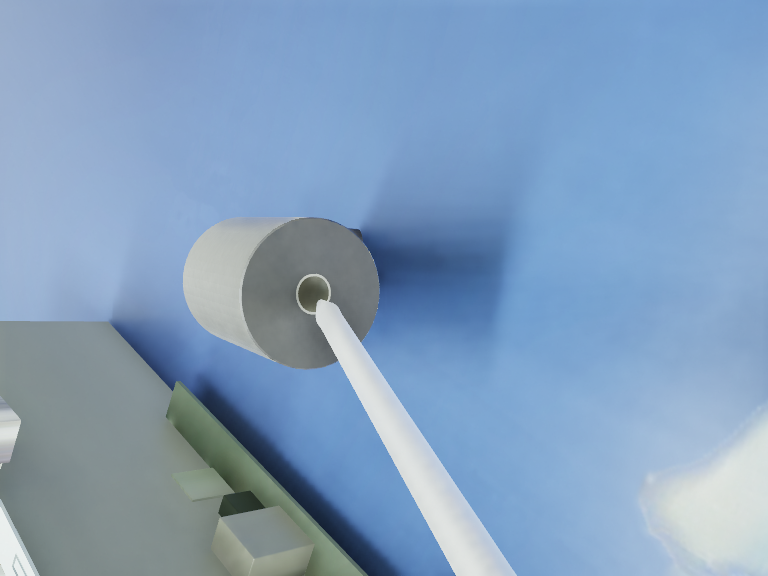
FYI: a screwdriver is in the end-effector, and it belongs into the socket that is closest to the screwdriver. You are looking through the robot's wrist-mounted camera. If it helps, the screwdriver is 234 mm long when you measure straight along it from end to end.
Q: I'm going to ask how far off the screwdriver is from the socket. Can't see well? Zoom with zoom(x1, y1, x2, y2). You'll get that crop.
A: zoom(270, 240, 390, 360)
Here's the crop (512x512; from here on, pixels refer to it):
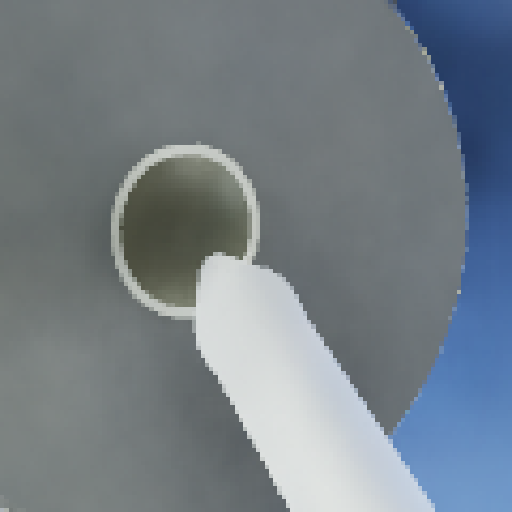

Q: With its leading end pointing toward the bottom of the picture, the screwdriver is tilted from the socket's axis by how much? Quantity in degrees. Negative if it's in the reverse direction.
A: -13

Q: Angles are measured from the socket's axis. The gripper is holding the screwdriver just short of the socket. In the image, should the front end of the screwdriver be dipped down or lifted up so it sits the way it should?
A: down

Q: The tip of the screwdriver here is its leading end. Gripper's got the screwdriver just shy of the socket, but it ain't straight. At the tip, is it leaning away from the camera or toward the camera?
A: Away

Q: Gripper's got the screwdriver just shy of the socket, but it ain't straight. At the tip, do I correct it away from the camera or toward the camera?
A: Toward

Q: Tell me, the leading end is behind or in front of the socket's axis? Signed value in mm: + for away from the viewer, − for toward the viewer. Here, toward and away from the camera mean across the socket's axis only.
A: 1

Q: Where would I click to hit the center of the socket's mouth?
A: (185, 231)

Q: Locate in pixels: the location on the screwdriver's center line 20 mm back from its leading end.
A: (274, 380)

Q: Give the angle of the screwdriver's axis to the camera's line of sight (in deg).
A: 18°

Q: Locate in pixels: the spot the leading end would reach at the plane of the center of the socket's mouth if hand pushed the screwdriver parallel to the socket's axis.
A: (199, 267)

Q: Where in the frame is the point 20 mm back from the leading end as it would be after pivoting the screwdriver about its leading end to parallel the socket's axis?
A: (384, 310)
